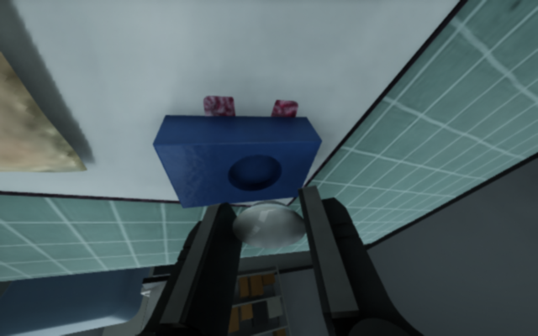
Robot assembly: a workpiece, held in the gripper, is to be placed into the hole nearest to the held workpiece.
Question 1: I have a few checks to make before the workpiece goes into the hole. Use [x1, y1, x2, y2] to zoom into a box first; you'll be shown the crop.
[130, 30, 370, 270]
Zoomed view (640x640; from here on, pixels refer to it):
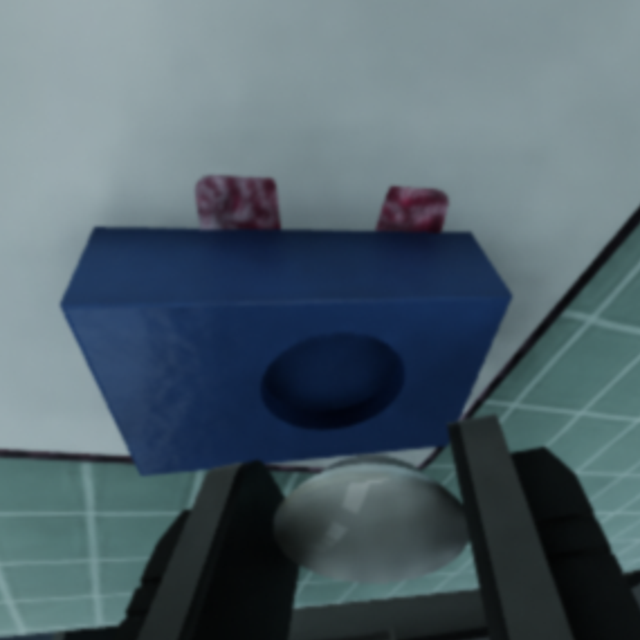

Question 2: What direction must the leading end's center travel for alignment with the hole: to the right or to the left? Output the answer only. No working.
Left

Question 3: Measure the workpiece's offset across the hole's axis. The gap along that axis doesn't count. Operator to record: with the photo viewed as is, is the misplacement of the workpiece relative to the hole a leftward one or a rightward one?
Rightward

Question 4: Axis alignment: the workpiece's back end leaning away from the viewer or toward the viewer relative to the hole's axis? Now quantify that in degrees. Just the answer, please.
Toward, 8.4°

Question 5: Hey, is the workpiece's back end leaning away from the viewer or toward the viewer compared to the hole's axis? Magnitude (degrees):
Toward, 8.4°

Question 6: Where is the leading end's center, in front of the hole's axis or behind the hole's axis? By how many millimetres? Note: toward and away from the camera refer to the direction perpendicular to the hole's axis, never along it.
In front, 12.8 mm

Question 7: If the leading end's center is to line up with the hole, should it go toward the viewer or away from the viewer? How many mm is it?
Away, 12.8 mm
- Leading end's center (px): [372, 493]
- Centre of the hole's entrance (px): [334, 386]
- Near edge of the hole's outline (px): [323, 334]
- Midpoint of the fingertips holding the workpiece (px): [365, 515]
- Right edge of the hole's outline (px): [405, 372]
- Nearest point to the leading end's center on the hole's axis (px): [360, 529]
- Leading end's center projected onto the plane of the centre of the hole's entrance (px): [341, 346]
